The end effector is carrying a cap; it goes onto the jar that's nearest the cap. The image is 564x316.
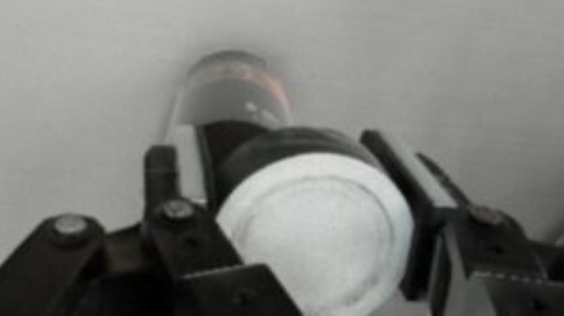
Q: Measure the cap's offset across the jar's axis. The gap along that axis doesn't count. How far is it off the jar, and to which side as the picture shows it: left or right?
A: 14 mm to the right
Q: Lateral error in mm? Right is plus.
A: 14 mm
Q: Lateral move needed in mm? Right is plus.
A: -14 mm
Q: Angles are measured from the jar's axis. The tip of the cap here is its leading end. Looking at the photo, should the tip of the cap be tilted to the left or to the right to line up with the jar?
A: To the right.
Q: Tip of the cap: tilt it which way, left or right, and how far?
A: 8° to the right
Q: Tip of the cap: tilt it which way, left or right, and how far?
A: 8° to the right
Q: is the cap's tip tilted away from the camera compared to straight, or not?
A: no
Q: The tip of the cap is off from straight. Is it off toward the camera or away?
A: toward
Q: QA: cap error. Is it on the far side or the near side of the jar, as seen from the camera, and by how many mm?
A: Near side, 9 mm
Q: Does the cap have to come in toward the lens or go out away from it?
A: out
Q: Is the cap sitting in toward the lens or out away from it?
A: in
